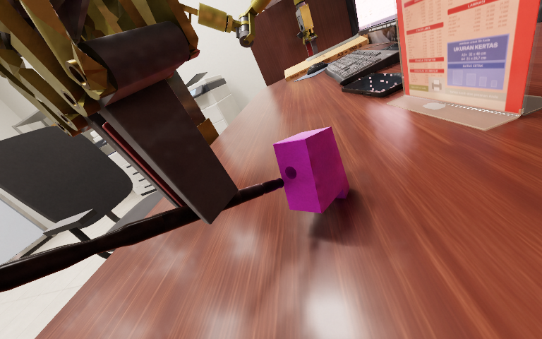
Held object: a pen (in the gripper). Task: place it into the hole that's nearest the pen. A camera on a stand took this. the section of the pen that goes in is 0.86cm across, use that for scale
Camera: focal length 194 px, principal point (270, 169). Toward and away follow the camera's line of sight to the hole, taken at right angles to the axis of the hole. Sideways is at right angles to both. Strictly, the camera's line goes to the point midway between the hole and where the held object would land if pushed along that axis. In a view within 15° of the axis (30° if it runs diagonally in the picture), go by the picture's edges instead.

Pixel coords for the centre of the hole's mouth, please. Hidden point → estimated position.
(290, 172)
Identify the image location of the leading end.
(280, 182)
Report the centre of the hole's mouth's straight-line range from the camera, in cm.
14.8 cm
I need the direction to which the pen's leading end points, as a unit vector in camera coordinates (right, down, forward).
[0.64, -0.16, 0.75]
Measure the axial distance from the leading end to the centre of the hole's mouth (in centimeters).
0.34
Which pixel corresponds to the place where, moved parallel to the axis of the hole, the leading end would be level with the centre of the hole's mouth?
(283, 181)
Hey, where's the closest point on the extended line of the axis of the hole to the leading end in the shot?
(288, 174)
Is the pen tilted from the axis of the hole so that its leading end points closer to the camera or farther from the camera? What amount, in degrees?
5 degrees farther
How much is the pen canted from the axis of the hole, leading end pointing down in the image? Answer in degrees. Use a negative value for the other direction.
9
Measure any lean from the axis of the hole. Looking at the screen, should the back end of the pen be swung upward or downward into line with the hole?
downward
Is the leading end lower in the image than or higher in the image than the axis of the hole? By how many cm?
0.21 cm lower
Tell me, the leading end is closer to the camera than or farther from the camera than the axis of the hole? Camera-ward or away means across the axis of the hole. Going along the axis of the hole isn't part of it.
Farther
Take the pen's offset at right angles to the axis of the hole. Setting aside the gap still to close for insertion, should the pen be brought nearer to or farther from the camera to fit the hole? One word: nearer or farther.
nearer
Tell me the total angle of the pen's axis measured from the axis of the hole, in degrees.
11
